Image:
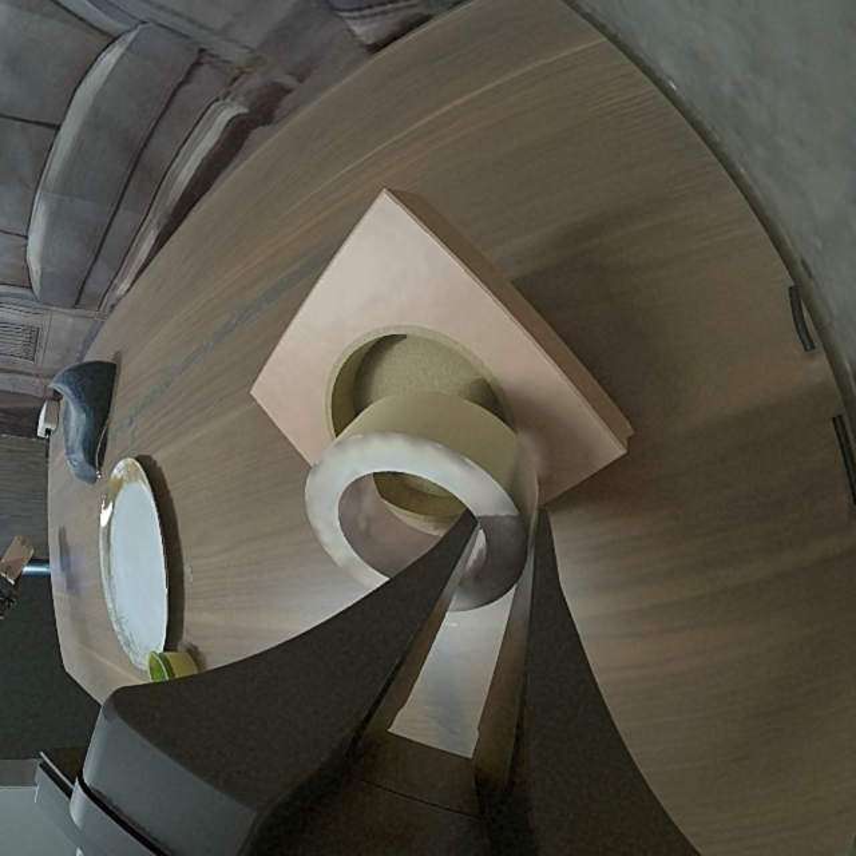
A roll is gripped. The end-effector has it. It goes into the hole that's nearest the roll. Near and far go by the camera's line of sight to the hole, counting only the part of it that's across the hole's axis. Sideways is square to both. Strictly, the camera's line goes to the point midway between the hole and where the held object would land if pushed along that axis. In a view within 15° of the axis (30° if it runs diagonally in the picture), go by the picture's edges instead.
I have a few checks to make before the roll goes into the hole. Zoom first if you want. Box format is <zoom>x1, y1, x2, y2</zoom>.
<zoom>260, 260, 700, 700</zoom>
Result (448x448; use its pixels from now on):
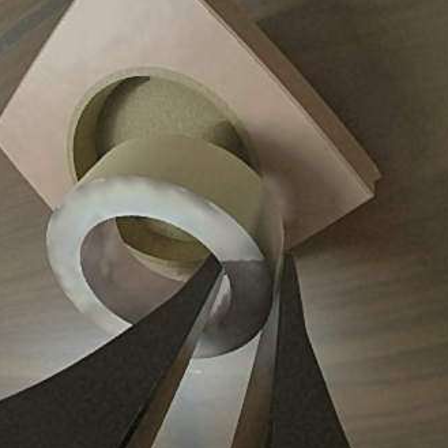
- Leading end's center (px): (178, 230)

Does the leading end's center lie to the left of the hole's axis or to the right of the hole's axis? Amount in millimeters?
19.0 mm right

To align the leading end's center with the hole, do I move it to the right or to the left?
Left
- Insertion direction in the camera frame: [0.42, -0.39, 0.82]

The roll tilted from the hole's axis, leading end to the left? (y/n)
Yes
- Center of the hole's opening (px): (155, 176)
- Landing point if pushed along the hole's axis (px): (195, 210)
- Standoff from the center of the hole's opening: 14.6 mm
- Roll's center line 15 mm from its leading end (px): (164, 258)
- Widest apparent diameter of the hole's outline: 201 px
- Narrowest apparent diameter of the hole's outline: 163 px
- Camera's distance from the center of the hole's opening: 15.9 cm
